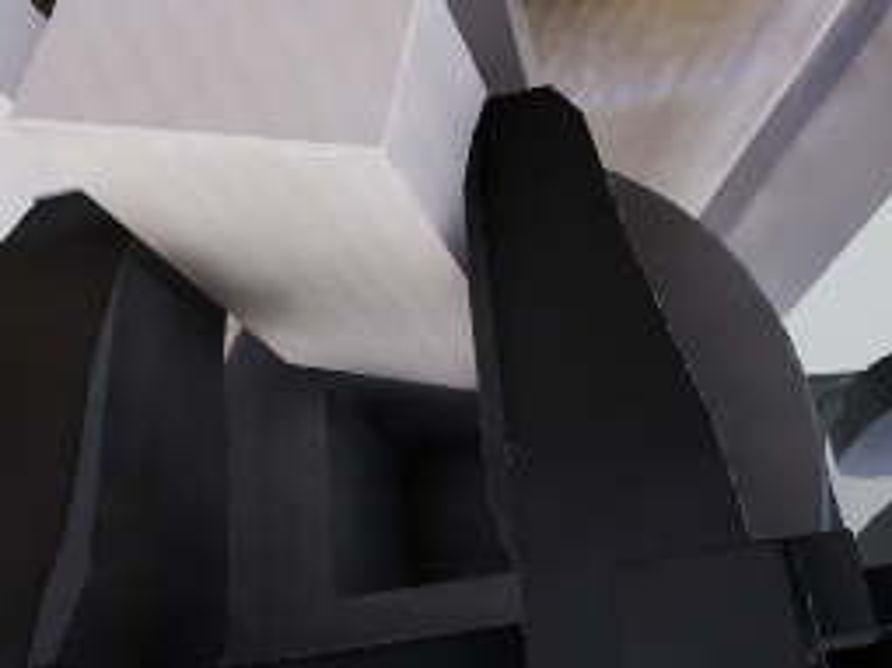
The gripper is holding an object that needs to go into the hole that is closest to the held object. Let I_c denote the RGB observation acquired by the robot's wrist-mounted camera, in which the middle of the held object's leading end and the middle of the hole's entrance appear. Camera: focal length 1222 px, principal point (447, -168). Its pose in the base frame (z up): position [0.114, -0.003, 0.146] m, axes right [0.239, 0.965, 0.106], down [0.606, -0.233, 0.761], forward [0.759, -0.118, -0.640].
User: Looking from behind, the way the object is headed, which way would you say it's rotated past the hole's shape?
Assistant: Clockwise.

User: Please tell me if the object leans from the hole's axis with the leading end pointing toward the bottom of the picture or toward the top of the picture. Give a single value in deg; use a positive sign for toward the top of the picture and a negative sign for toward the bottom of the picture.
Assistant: 0

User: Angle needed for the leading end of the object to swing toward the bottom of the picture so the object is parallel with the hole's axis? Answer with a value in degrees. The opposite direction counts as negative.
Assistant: 0

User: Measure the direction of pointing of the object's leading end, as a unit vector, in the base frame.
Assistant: [1.00, 0.00, 0.01]

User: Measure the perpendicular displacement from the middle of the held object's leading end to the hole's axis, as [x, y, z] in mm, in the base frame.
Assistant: [0.0, 4.8, 14.9]

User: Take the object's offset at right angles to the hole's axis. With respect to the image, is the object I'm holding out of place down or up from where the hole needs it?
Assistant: up

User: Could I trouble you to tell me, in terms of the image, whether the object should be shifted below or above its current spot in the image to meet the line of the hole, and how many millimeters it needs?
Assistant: Below, 14.3 mm

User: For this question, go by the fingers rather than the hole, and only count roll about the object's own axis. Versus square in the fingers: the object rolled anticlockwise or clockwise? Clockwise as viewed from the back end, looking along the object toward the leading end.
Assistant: clockwise

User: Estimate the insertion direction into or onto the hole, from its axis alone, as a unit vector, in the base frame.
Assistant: [1.00, 0.00, 0.00]

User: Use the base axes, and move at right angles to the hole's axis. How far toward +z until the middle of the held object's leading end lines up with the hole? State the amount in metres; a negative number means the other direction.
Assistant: 0.0149

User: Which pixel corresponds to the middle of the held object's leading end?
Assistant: (426, 310)

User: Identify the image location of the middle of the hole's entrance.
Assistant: (491, 458)

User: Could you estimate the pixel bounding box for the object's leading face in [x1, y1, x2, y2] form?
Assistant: [285, 230, 568, 402]

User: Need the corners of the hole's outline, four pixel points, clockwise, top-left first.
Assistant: (324, 383), (639, 326), (682, 544), (332, 600)

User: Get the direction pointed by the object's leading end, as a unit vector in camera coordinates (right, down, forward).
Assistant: [0.24, 0.61, 0.76]

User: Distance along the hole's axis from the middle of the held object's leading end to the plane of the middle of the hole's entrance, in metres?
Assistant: 0.0020 m

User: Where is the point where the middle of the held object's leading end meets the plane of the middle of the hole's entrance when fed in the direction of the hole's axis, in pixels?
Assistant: (431, 316)

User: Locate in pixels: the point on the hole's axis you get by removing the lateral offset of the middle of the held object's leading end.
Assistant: (487, 454)
